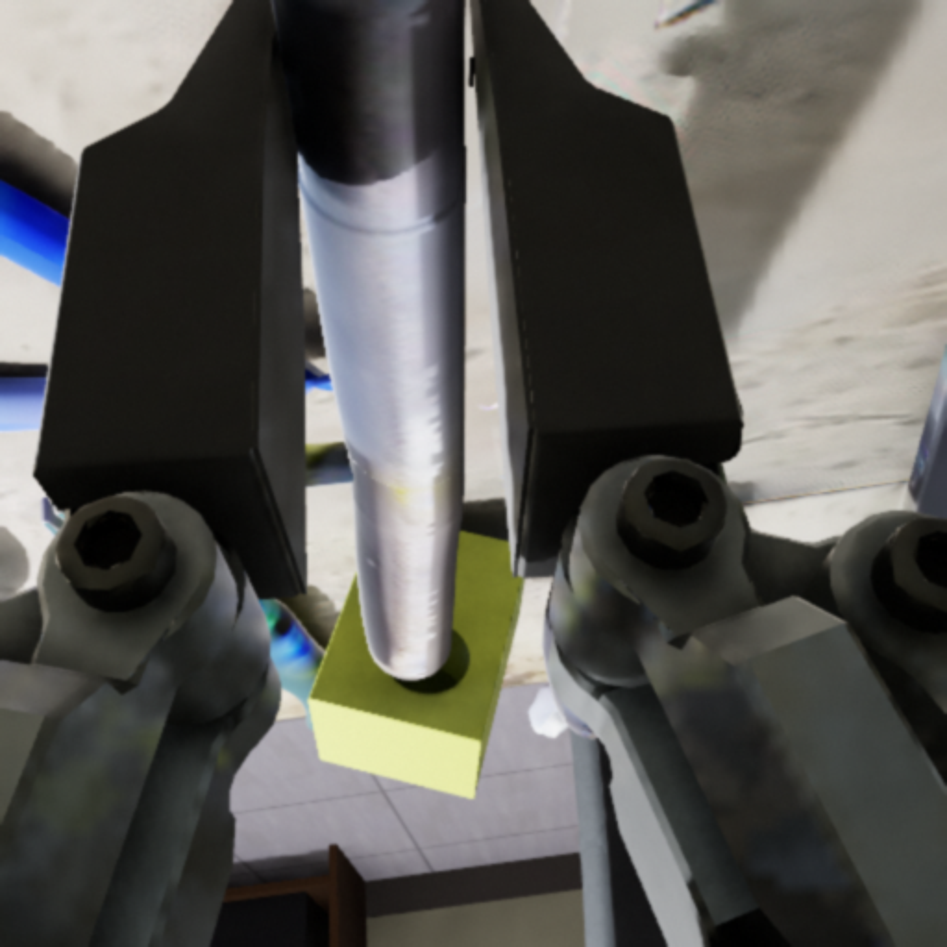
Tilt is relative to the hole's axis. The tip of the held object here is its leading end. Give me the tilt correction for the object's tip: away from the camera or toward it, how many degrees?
Toward the camera, 9°
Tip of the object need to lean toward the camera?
Yes
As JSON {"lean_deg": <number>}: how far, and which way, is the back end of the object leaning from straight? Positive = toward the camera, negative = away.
{"lean_deg": 9}
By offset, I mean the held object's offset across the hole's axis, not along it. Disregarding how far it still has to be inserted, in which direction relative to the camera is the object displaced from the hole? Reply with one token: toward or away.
toward
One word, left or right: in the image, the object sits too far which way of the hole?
left
